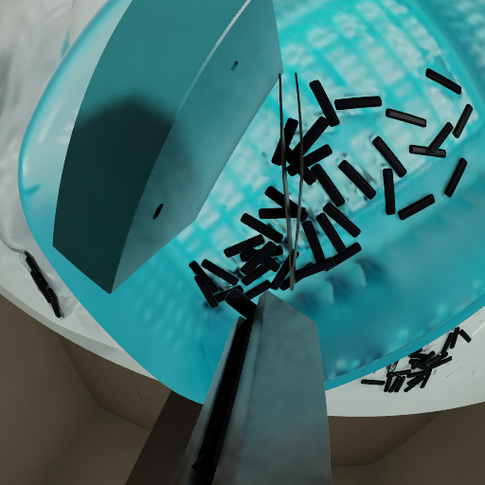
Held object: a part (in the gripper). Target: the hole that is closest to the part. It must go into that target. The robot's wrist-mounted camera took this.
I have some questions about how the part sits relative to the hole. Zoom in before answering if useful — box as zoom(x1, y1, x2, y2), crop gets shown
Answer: zoom(60, 170, 270, 380)
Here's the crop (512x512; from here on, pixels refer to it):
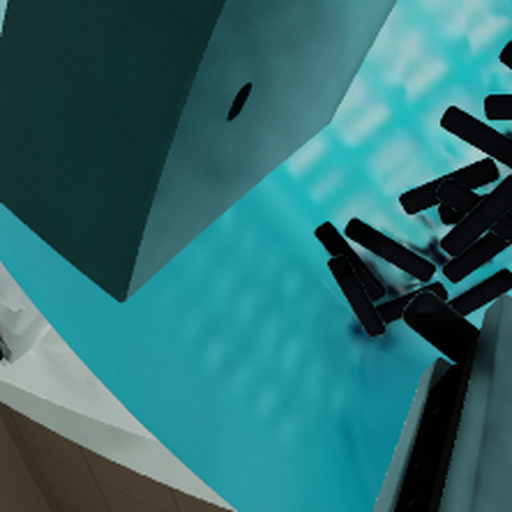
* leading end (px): (410, 301)
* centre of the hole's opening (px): (239, 102)
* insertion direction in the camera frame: [-0.84, -0.54, -0.05]
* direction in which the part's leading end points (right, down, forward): [-0.77, -0.63, 0.04]
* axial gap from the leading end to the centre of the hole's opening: 33 mm
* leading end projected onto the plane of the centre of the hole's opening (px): (191, 157)
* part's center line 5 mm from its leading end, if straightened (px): (444, 321)

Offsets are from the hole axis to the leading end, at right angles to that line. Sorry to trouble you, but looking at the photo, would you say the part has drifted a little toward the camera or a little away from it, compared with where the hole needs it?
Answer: toward

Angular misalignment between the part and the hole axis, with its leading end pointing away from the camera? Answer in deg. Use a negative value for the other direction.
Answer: 4

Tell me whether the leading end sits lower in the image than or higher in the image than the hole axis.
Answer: lower

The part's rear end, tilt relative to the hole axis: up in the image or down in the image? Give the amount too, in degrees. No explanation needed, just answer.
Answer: down, 8 deg

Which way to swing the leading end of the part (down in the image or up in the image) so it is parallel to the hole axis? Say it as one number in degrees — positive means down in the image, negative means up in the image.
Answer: 8
